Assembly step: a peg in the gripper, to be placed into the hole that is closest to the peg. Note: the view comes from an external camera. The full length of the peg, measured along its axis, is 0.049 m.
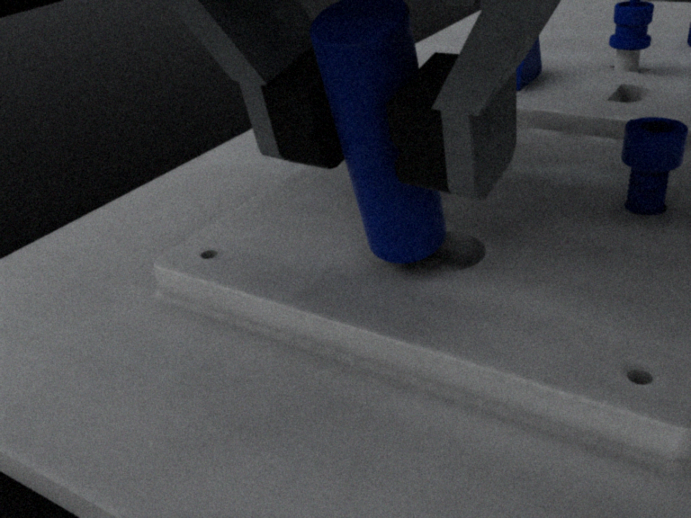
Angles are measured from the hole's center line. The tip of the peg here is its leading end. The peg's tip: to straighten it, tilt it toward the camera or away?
Toward, by 17°.
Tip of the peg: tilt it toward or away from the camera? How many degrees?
Toward, 17°
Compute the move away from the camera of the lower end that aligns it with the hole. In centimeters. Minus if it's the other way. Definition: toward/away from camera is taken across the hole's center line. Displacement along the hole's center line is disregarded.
0.42
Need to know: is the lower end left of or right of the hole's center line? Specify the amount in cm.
0.76 cm left
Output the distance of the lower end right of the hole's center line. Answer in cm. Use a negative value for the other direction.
-0.76
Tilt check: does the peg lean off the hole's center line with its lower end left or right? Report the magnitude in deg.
7° right
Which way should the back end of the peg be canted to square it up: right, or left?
It should be canted right.
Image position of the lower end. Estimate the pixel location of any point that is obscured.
(407,236)
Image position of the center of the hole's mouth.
(444,249)
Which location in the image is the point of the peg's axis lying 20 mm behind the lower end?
(390,160)
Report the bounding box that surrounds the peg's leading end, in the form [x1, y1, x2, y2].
[368, 209, 446, 265]
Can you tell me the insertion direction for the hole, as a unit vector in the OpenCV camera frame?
[0.07, 0.87, 0.50]
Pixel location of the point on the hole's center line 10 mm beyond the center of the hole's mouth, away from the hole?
(444,207)
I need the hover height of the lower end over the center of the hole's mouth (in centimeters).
0.57
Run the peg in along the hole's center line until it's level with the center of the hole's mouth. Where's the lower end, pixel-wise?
(407,260)
